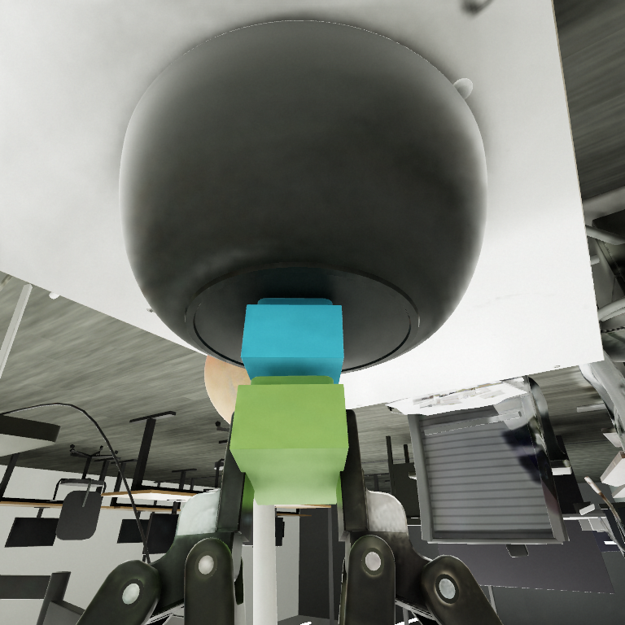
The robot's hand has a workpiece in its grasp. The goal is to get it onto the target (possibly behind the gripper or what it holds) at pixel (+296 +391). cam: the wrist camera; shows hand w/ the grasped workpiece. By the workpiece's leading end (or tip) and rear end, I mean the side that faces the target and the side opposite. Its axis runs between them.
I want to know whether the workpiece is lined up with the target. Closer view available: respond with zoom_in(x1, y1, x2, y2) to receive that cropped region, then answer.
zoom_in(240, 320, 450, 530)
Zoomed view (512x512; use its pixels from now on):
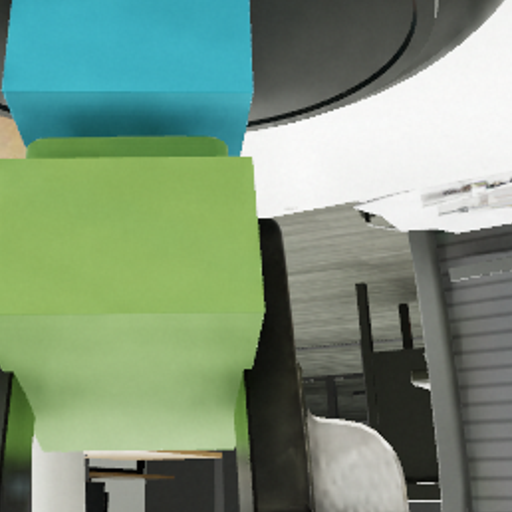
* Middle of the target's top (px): (137, 174)
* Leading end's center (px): (134, 231)
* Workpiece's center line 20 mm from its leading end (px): (131, 366)
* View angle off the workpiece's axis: 65.8 degrees
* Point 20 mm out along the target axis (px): (133, 306)
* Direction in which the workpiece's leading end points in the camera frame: [-0.01, -0.77, 0.64]
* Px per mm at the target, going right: 6.3
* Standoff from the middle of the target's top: 8.5 mm
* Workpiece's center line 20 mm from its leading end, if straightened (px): (130, 371)
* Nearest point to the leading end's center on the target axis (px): (135, 228)
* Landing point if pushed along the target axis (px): (135, 177)
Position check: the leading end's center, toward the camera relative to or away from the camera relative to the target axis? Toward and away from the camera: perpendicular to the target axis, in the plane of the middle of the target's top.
Away
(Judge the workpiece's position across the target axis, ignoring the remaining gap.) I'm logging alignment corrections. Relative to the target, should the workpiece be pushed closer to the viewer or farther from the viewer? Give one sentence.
It should be pushed closer to the viewer.
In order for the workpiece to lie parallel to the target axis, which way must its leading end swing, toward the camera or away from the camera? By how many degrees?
Toward, 9.3 degrees
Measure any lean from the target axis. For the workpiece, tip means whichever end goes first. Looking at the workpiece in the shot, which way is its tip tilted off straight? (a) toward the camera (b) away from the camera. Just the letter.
b
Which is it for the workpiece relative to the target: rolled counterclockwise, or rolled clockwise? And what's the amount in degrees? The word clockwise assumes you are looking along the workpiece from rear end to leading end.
Clockwise, 0.2 degrees
